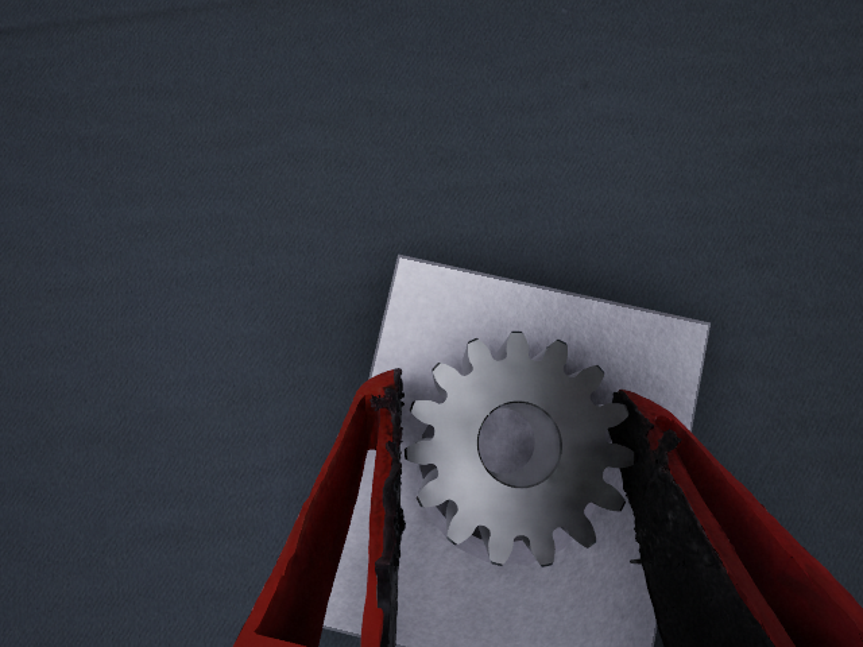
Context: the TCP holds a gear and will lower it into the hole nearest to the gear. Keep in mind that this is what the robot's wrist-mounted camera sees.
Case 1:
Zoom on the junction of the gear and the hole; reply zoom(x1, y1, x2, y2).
zoom(230, 167, 710, 647)
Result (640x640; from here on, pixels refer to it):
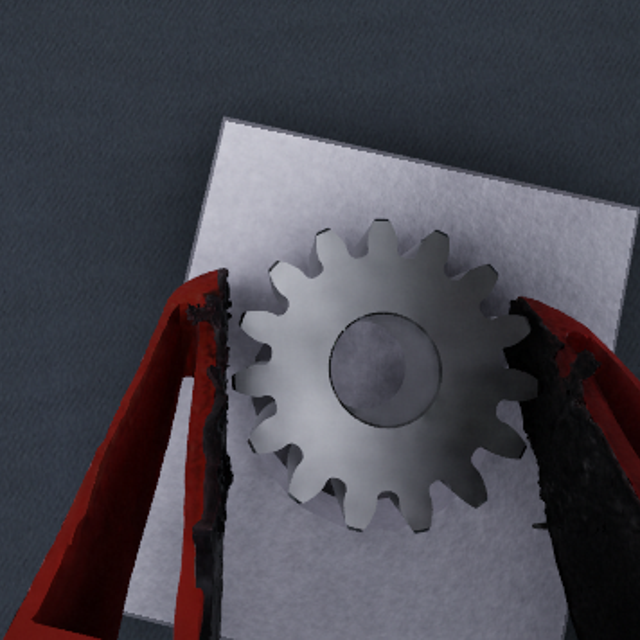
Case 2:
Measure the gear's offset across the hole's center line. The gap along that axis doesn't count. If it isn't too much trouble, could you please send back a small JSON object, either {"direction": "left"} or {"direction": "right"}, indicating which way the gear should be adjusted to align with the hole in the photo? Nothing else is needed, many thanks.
{"direction": "right"}
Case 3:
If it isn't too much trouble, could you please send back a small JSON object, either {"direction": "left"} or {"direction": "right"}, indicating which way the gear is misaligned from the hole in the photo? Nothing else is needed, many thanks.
{"direction": "left"}
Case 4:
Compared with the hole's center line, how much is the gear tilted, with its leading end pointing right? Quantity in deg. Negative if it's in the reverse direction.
0
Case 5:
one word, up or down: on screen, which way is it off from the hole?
up
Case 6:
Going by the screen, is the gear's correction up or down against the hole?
The correction is down on the screen.
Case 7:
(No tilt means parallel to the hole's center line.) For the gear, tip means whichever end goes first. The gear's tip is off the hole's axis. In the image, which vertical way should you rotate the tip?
Up
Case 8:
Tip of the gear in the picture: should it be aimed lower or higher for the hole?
higher
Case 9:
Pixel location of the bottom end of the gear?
(362, 364)
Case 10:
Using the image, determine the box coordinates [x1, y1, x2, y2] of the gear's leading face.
[242, 245, 481, 491]
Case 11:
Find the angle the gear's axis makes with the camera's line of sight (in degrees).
7
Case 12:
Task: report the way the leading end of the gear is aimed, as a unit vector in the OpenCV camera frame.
[0.02, 0.21, 0.98]
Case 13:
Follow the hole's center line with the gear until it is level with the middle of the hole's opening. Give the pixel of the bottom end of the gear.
(358, 360)
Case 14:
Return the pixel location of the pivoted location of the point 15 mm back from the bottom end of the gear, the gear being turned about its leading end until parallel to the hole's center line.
(375, 378)
